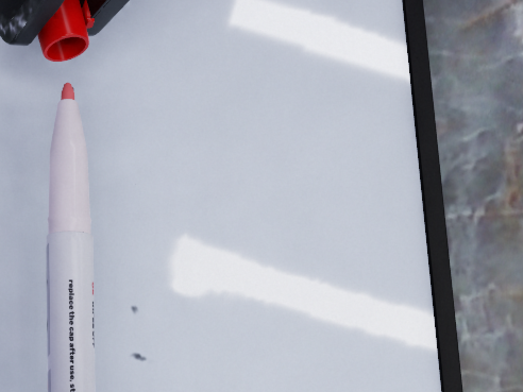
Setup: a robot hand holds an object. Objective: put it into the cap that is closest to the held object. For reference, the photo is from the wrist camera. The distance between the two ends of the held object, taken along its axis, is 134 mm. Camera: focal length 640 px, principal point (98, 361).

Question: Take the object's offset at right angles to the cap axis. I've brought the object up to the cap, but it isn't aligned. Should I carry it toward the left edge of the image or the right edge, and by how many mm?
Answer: The right edge, 1.6 mm
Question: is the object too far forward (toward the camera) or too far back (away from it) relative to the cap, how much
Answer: too far forward, 2.9 mm
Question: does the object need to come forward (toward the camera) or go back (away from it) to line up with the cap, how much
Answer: back, 2.9 mm
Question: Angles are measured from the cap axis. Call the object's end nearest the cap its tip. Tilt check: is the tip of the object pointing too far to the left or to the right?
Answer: right
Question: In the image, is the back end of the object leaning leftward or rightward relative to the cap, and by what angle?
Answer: Leftward, 14°
